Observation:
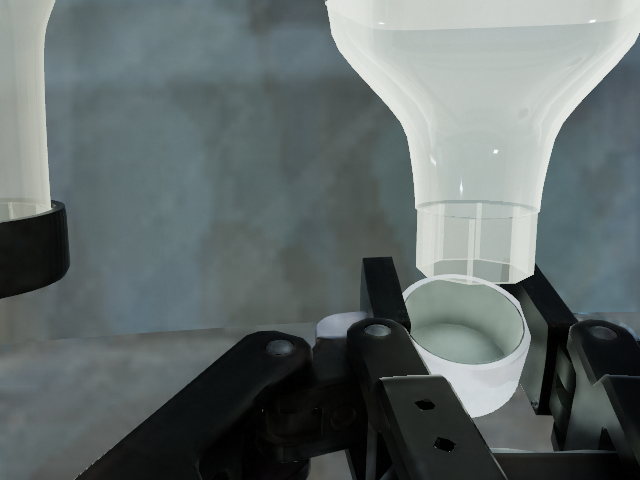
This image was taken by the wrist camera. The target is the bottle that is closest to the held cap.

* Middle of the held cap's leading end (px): [462, 318]
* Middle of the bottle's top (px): [473, 270]
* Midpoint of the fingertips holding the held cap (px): [443, 291]
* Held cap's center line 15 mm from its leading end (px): [453, 363]
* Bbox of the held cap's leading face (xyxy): [394, 274, 531, 370]
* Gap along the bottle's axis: 11.3 mm
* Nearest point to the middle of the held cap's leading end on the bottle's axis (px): [471, 319]
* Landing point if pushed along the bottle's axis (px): [464, 269]
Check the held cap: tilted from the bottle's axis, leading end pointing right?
Yes
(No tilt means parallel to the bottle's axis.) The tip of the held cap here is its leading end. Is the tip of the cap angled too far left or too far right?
Too far right
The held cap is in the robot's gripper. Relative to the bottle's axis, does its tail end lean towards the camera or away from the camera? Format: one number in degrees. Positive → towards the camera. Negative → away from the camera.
-26
